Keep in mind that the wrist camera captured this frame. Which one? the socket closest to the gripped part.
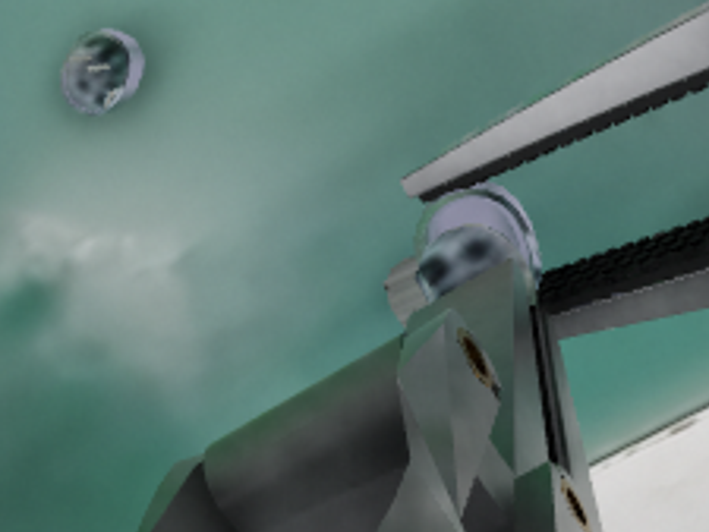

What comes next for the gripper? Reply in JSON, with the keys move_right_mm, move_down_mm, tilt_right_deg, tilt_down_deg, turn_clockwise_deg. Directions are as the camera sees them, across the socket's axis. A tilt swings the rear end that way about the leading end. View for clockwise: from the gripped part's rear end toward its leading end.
{"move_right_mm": 0.0, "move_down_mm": -3.5, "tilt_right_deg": 0, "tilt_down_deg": -7, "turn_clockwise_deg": 0}
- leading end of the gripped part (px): (478, 284)
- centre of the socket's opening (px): (478, 257)
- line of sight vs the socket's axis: 13°
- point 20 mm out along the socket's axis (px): (476, 283)
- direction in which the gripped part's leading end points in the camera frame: [-0.03, -0.42, 0.91]
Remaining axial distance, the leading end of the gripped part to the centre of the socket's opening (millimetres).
Unclear from nearly end-on: roughly 0 to 16 mm. A side view would settle it.
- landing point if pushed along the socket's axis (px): (478, 275)
